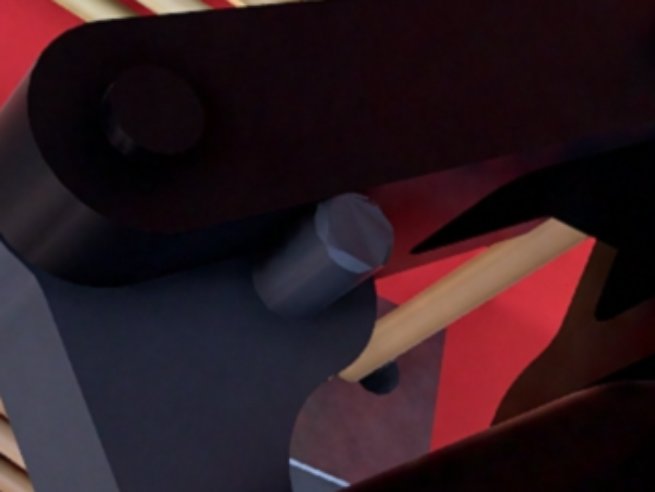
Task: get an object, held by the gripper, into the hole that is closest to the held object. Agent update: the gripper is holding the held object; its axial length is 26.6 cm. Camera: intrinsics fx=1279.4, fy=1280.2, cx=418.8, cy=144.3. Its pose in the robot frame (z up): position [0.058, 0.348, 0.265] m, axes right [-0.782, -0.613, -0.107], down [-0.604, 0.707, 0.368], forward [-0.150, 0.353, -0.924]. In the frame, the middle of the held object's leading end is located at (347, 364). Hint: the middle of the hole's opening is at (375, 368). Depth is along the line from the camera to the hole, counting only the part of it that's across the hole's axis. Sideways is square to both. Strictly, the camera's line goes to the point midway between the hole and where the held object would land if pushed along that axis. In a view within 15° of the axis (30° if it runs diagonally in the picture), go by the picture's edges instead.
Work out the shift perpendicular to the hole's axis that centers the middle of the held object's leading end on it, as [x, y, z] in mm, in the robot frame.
[-5.8, -1.8, -4.6]
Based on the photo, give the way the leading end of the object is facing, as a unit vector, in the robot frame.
[0.07, 0.91, -0.40]
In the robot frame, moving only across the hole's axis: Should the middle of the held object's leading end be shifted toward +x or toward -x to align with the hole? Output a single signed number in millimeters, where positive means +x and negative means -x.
-5.8
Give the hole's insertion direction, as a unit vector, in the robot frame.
[0.00, 0.93, -0.36]
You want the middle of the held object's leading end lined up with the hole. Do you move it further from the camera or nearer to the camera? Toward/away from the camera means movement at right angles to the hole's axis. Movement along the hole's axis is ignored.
Further
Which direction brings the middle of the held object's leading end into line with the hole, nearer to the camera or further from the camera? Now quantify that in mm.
6.6 mm further
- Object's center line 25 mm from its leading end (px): (429, 311)
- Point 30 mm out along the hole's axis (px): (469, 293)
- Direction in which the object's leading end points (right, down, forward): [-0.57, 0.46, 0.68]
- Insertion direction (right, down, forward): [-0.53, 0.53, 0.66]
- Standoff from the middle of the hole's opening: 2.5 mm
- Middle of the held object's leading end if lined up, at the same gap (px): (383, 362)
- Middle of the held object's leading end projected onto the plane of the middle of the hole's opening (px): (339, 370)
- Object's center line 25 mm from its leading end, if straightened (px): (423, 300)
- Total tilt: 4.6 degrees
